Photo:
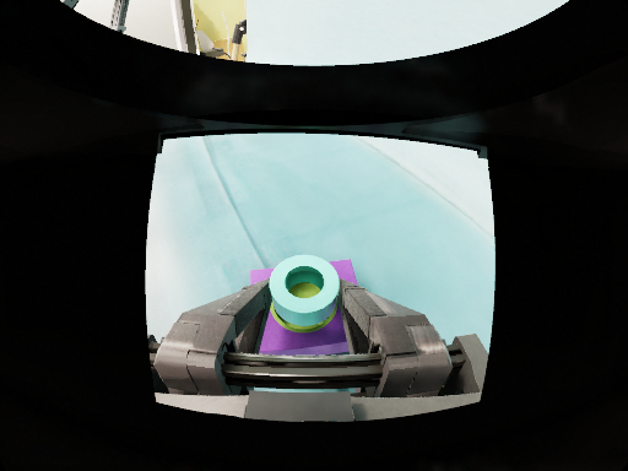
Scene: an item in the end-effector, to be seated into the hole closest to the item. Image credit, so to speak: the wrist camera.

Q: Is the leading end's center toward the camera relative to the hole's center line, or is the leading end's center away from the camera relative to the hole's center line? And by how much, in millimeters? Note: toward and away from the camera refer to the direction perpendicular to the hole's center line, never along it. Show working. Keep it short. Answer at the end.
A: Leading end at (304,297), hole at (303,300)
Gap along the axis ≈ 15.3 mm
Pushed straight in, it lands at (305,307)
Its miss has a component of 6.3 px toward the camera
Scale that way ≈ 1.23 px/mm
Offset = 6.3 / 1.23 = 5.1 mm
Answer: toward, 5.1 mm
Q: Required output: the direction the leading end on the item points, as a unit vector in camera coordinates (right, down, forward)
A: [-0.02, 0.69, 0.72]
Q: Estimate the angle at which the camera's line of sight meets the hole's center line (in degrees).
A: 27°
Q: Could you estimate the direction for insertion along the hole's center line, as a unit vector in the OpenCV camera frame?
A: [-0.01, 0.66, 0.75]
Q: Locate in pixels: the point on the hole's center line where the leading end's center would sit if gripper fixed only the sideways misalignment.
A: (303,290)
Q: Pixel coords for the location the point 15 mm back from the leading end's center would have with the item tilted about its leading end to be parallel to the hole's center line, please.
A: (304,285)
